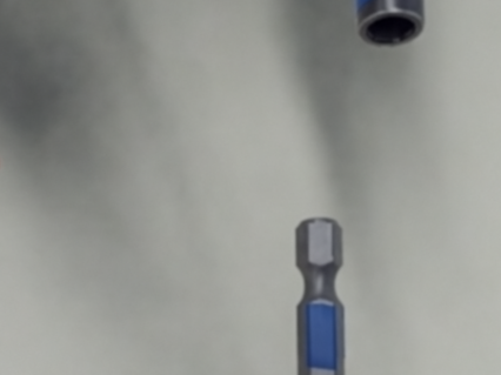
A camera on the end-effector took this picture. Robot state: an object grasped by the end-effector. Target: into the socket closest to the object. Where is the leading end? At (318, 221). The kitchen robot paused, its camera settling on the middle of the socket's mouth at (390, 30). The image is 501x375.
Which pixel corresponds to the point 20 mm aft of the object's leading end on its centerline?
(320, 354)
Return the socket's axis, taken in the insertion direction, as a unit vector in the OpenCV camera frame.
[-0.01, -1.00, 0.08]
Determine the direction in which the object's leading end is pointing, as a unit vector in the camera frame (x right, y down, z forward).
[-0.01, -1.00, 0.06]
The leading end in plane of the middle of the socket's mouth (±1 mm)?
no
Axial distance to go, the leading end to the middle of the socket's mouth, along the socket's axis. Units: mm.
28.5 mm
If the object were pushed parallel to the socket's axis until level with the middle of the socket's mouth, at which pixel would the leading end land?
(315, 39)
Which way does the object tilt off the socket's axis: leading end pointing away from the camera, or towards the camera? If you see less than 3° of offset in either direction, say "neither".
neither
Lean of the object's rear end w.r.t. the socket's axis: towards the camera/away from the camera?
away
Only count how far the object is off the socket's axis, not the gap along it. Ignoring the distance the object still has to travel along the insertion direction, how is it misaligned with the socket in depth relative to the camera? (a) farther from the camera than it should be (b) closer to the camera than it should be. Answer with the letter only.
a
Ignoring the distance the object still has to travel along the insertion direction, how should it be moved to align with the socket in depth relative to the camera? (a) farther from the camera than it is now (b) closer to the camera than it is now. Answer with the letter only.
b
